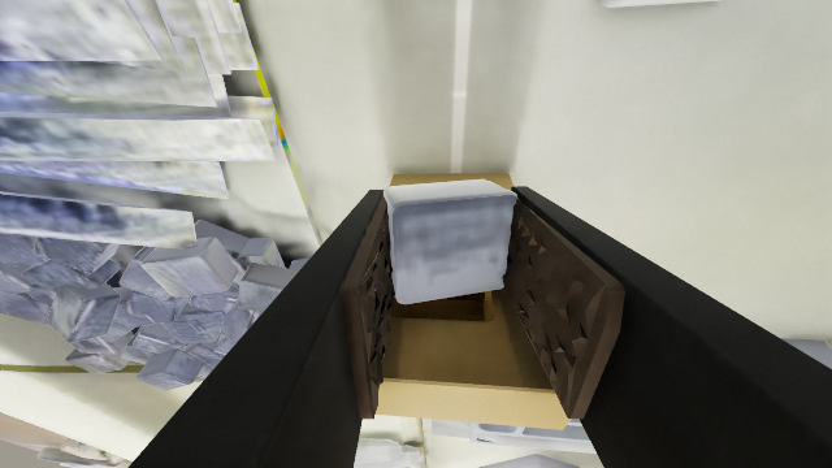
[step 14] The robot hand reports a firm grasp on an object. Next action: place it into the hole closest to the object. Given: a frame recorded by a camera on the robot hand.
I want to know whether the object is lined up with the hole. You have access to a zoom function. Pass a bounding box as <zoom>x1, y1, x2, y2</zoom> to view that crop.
<zoom>300, 150, 550, 400</zoom>
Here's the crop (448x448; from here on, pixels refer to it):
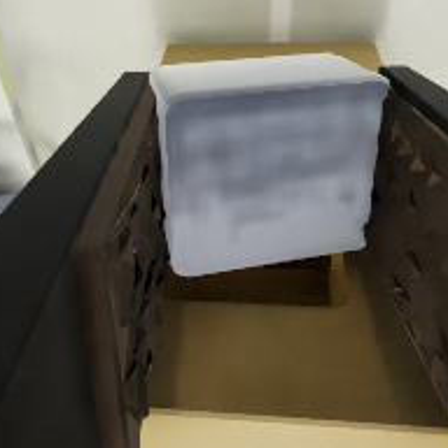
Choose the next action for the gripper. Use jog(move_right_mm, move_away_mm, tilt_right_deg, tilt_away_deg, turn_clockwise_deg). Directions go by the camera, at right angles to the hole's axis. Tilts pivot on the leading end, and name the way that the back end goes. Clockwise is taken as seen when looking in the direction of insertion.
jog(-3.3, 0.1, 0, -15, 19)
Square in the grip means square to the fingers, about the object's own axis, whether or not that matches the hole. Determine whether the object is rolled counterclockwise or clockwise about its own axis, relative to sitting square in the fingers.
counterclockwise
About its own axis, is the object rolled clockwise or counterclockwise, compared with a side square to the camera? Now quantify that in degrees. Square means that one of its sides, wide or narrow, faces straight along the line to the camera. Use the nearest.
counterclockwise, 19°
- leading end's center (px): (260, 235)
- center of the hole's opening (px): (240, 252)
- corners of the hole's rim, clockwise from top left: (151, 208), (336, 213), (351, 308), (129, 298)
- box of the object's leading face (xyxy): [158, 198, 374, 284]
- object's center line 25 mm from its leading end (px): (263, 87)
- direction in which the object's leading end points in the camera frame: [0.03, 0.92, 0.40]
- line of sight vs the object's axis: 57°
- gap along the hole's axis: 4.6 mm
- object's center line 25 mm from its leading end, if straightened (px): (263, 108)
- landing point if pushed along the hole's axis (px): (259, 253)
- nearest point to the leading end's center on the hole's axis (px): (239, 234)
